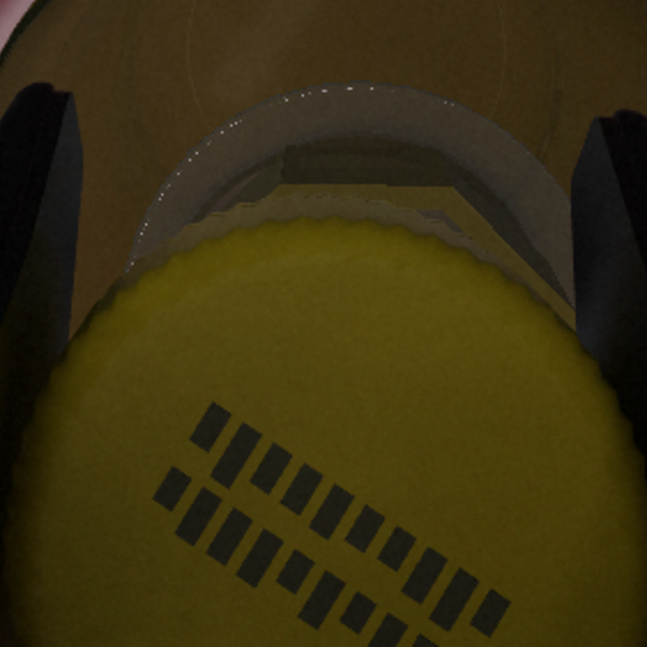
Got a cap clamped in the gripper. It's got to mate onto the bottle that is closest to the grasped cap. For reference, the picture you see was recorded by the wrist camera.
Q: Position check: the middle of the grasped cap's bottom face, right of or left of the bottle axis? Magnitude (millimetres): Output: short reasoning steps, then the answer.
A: Leading end at (321, 481), bottle at (365, 394)
Gap along the axis ≈ 6.5 mm
Pushed straight on, it lands at (321, 447)
Its miss has a component of 45.4 px left
Scale that way ≈ 16.96 px/mm
Offset = 45.4 / 16.96 = 2.7 mm
Answer: left, 2.7 mm

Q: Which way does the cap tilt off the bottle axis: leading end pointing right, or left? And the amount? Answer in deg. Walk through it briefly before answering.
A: Leading end at (321, 481)
10 mm back along its center line: (325, 517)
If it were straight, that would be at (320, 539)
The difference has a component of 5.3 px right
At about 19.58 px/mm, that's 5.3 / 19.58 = 0.3 mm
Its rear end leans asin(0.3 / 10) = 2° that way, so its leading end points left
Answer: left, 2°

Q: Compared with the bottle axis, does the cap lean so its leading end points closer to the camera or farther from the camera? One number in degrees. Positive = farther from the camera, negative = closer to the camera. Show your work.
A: If it were straight, the cap would be seen about 17° from end-on
It's seen about 10° from end-on
Its rear end leans 17 - 10 = 7° closer to the camera, so its leading end points farther from the camera
Answer: 7

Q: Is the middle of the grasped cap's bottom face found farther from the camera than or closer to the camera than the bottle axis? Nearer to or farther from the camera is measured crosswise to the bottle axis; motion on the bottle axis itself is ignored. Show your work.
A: Leading end at (321, 481), bottle at (365, 394)
Gap along the axis ≈ 6.5 mm
Pushed straight on, it lands at (321, 447)
Its miss has a component of 53.2 px farther from the camera
Scale that way ≈ 17.15 px/mm
Offset = 53.2 / 17.15 = 3.1 mm
Answer: farther

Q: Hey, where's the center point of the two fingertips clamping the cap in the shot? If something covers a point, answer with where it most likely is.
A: (312, 128)

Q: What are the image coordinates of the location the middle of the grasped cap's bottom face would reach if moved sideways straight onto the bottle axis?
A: (367, 424)
